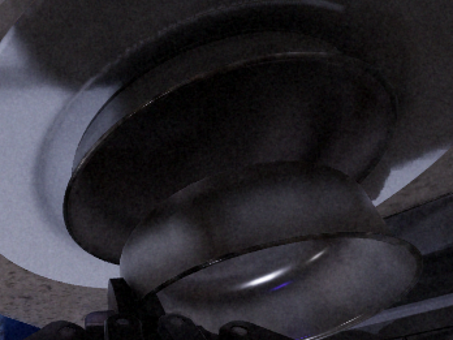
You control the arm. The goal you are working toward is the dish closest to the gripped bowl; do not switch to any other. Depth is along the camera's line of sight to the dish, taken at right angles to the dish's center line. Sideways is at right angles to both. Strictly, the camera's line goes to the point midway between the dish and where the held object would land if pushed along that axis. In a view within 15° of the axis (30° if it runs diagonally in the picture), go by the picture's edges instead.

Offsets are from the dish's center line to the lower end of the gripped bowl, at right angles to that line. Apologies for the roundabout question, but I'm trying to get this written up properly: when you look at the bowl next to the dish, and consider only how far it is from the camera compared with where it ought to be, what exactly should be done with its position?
Move it closer to the camera
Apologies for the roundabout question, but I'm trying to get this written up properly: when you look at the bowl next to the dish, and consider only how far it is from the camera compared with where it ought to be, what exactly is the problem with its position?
It's too far from the camera
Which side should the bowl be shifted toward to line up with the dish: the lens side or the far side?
the lens side
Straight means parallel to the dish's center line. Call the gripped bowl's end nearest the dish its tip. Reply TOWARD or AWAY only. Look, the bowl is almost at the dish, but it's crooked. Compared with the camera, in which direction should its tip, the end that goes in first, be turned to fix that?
TOWARD
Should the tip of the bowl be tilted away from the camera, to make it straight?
No
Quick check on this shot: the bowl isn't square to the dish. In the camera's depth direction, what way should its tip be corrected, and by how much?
Toward the camera, 5°
